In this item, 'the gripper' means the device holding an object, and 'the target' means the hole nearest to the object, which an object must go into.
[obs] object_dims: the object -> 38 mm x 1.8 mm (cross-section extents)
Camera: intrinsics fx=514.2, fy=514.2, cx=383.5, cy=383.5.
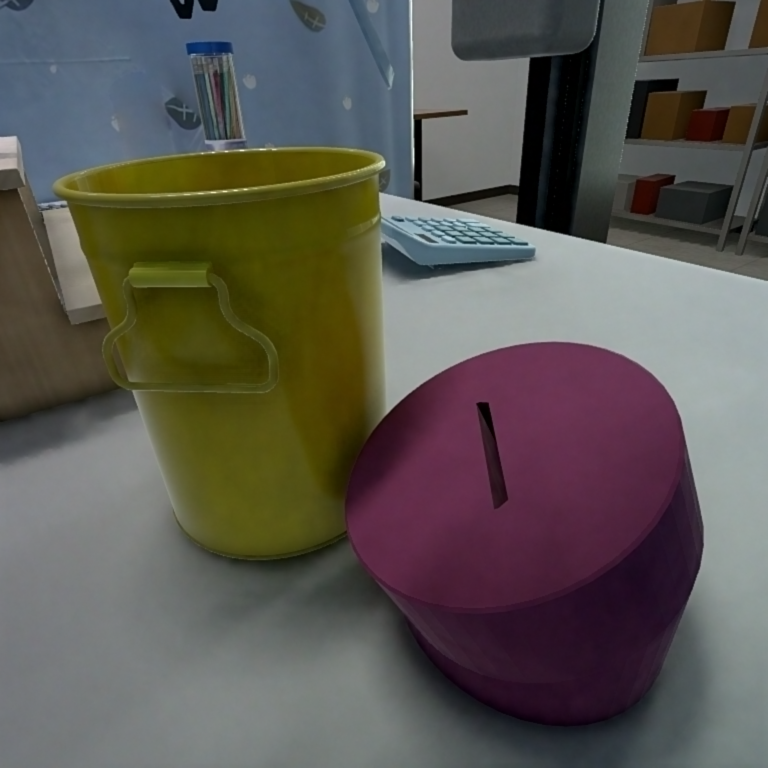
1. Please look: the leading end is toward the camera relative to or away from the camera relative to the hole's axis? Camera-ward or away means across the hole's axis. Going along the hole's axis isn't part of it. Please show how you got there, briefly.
Leading end at (392,81), hole at (490,448)
Gap along the axis ≈ 87.8 mm
Pushed straight in, it lands at (542,435)
Its miss has a component of 8.5 px toward the camera
Scale that way ≈ 2.7 px/mm
Offset = 8.5 / 2.7 = 3.1 mm
Answer: toward

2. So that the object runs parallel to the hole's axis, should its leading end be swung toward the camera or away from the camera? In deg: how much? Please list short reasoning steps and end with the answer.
Leading end at (392,81)
10 mm back along its center line: (364,16)
If it were straight, that would be at (364,16)
The difference has a component of 0.1 px away from the camera
At about 0.47 px/mm, that's 0.1 / 0.47 = 0.2 mm
Its rear end leans asin(0.2 / 10) = 1° that way, so its leading end points toward the camera
Answer: away, 1°

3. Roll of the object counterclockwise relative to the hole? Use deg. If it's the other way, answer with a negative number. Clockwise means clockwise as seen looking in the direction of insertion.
4
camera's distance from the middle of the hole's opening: 14.1 cm
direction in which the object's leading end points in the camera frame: [0.45, 0.74, 0.50]
